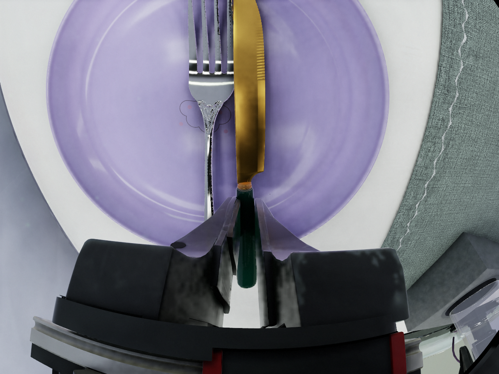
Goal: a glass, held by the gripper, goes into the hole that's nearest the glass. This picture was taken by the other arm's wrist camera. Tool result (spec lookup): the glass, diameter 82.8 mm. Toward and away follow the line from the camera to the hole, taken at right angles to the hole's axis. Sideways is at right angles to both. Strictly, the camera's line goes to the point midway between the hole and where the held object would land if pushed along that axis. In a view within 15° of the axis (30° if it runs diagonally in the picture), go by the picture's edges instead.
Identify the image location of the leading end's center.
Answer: [475, 298]
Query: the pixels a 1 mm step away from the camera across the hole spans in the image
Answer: 0.1
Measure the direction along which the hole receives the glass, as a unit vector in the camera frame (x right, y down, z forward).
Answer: [0.03, -0.58, 0.82]
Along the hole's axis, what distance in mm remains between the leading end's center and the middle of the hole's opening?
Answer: 3.4 mm
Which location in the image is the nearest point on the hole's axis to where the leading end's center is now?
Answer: [472, 300]
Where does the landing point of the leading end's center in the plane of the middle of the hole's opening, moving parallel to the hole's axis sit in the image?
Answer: [474, 296]
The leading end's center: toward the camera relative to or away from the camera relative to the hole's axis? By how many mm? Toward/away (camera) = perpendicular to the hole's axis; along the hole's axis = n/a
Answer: Can't tell exactly from this view: somewhere between 12.0 mm toward and 16.0 mm away. I'd look again from closer, or from another side.
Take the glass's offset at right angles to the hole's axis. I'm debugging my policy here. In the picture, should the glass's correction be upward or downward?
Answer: Downward
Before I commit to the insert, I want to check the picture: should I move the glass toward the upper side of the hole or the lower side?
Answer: Move it toward the lower side in the picture.
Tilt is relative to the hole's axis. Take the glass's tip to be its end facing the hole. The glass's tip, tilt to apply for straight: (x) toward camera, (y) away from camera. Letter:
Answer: y
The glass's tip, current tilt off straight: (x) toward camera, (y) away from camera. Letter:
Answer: x
